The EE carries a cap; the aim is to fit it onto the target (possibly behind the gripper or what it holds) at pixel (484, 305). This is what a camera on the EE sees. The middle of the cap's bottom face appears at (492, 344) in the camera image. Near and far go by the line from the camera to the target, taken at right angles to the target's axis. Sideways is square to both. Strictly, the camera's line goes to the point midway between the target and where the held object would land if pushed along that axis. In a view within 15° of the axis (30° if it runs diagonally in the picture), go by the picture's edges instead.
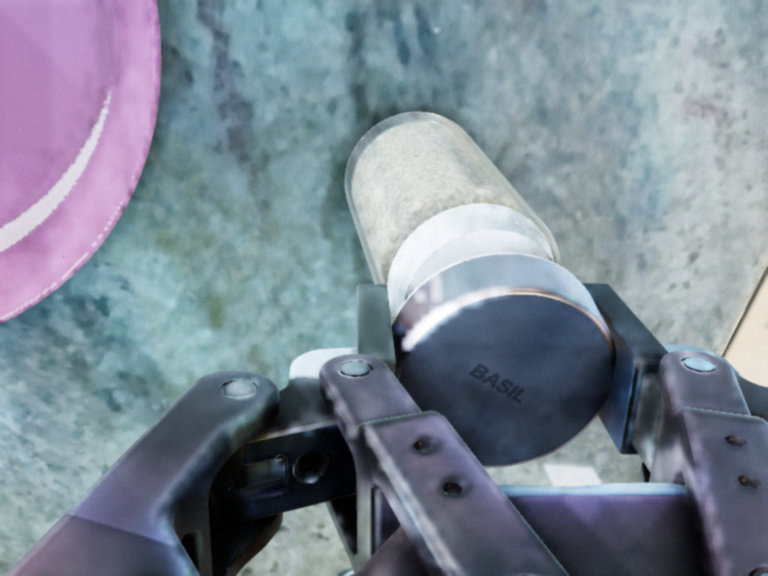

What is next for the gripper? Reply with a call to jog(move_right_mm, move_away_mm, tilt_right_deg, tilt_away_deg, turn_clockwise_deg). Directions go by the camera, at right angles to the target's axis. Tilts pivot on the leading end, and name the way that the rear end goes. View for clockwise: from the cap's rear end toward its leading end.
jog(2.3, 0.4, 4, 1, 0)
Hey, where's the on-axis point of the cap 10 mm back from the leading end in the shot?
(503, 373)
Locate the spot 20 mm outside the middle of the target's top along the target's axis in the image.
(511, 355)
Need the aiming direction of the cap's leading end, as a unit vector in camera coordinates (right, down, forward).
[-0.09, -0.51, 0.85]
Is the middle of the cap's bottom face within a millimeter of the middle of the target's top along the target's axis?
no
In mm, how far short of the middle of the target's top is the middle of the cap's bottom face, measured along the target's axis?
14.6 mm
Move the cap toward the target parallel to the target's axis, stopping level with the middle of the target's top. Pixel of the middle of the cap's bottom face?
(474, 308)
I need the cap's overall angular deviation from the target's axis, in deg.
4°
